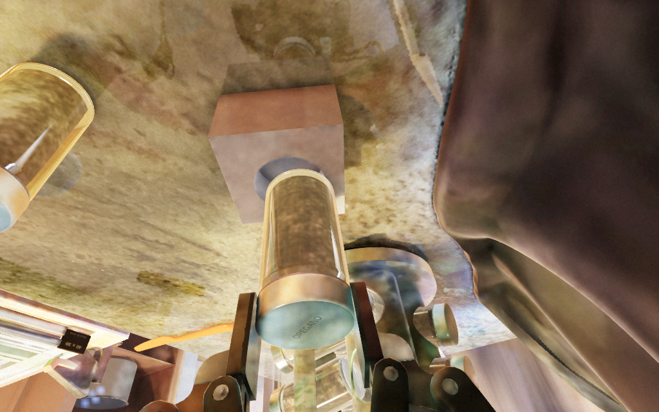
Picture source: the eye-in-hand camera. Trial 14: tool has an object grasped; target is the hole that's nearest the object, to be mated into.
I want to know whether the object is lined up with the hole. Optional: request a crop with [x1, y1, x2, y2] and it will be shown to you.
[180, 110, 460, 390]
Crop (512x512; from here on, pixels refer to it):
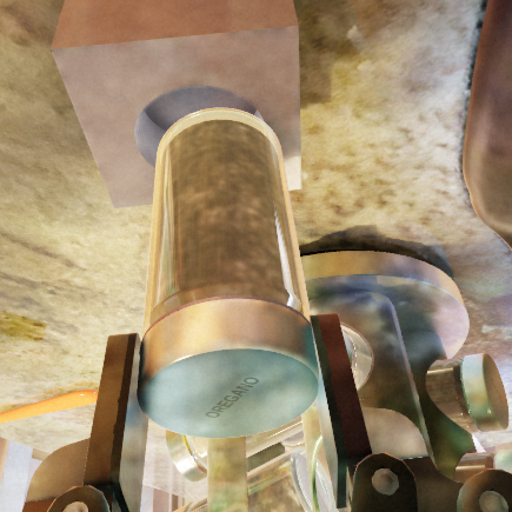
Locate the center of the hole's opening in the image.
(201, 137)
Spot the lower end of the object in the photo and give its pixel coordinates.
(219, 154)
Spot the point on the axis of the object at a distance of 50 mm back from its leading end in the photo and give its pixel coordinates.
(225, 263)
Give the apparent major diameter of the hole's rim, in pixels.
131 px
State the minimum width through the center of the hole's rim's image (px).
95 px
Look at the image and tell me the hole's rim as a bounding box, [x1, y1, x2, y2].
[134, 85, 265, 181]
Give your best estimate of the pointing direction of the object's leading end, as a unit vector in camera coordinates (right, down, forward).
[-0.10, -0.66, 0.75]
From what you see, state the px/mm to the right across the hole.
2.8
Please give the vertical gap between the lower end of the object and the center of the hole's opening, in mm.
4.2 mm
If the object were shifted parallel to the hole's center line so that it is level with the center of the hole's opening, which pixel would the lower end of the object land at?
(219, 146)
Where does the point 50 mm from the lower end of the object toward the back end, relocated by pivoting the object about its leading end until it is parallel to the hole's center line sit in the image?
(225, 273)
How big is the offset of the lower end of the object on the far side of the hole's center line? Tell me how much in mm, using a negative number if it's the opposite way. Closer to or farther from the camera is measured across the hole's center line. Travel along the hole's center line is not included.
+4.8
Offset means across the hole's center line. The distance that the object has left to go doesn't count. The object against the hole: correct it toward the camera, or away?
toward the camera
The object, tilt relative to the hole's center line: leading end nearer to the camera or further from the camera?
Further
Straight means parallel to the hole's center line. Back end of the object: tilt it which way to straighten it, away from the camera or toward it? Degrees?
Away from the camera, 6°
